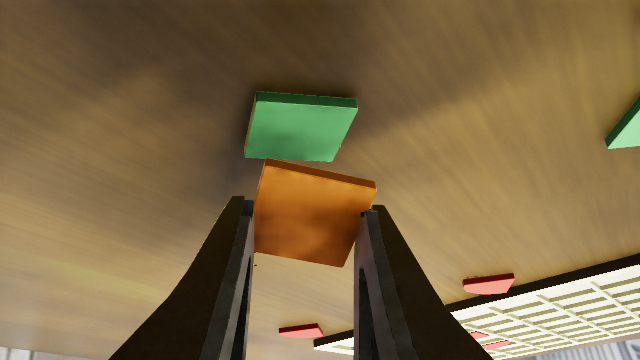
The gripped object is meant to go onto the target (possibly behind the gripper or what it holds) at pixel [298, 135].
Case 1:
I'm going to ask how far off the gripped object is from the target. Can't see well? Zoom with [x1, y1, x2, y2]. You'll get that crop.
[170, 10, 430, 270]
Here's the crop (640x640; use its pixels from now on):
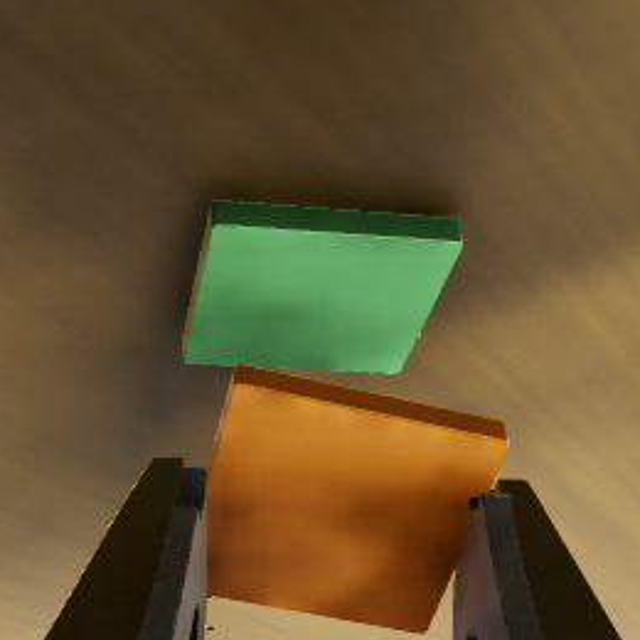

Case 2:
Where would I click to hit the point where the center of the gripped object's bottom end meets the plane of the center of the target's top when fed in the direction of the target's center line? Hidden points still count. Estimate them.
[318, 290]

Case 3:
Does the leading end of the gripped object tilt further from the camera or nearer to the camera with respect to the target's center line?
further

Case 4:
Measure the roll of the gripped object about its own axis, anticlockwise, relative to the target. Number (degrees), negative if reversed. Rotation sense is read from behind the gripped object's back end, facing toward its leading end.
-4

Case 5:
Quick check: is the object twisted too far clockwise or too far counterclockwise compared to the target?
clockwise

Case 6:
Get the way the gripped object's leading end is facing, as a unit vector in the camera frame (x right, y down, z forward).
[-0.03, -0.60, 0.80]

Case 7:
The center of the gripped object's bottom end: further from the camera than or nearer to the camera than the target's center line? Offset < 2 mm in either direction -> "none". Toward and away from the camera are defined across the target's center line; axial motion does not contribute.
nearer

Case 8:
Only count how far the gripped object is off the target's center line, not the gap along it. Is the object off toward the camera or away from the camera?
toward the camera

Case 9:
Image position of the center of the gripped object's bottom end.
[337, 496]

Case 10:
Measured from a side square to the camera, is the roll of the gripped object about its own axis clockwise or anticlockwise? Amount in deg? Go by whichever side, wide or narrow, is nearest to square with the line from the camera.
16 deg clockwise

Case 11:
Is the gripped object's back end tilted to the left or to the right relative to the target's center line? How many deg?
3 deg left

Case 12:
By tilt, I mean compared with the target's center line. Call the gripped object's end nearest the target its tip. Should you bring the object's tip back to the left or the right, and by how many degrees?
The left, 3°

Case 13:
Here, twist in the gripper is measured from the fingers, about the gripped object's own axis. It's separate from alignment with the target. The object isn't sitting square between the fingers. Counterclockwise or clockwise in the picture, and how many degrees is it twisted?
Clockwise, 12°

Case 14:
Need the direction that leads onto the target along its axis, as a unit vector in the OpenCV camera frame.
[-0.09, -0.87, 0.48]

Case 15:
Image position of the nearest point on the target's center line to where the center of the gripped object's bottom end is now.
[334, 510]

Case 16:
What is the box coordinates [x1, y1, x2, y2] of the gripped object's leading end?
[179, 361, 507, 612]

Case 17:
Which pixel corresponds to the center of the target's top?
[316, 307]
